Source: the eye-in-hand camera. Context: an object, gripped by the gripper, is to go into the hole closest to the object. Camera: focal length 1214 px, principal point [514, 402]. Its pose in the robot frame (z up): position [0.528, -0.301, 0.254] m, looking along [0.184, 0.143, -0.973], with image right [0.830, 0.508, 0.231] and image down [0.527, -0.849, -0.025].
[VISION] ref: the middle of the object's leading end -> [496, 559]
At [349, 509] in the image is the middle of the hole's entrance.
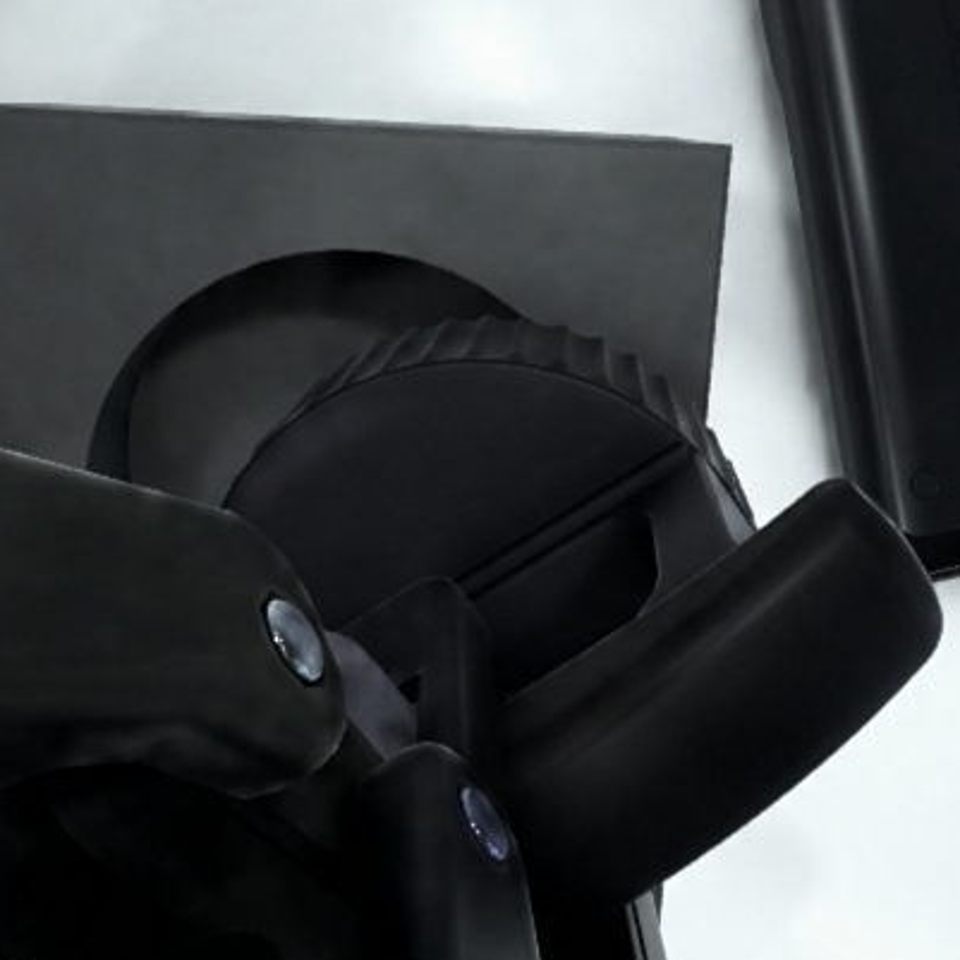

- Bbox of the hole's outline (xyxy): [85, 249, 607, 743]
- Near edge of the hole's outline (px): [353, 249]
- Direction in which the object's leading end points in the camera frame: [0.06, -0.31, 0.95]
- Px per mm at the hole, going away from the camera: 6.8
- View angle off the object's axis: 25.6°
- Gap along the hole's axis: 9 mm
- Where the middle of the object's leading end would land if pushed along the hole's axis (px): [493, 537]
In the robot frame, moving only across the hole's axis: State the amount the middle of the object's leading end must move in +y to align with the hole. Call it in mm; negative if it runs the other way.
-7
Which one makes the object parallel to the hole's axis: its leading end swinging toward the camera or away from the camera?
Away
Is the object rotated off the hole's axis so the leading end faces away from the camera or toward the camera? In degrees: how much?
Toward, 4.4°
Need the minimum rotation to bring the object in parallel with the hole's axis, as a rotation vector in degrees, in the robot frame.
[-7, 4, 1]
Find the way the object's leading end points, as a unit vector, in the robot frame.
[0.07, 0.43, -0.90]
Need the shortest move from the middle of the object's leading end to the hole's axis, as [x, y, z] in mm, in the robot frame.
[-19.3, -7.0, -2.3]
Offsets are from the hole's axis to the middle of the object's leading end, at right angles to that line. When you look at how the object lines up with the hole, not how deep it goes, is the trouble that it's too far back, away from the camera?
Yes
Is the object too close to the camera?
No.
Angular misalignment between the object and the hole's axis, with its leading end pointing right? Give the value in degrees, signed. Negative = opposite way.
+7.1
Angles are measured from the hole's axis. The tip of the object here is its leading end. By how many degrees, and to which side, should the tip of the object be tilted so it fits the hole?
7.1° to the left
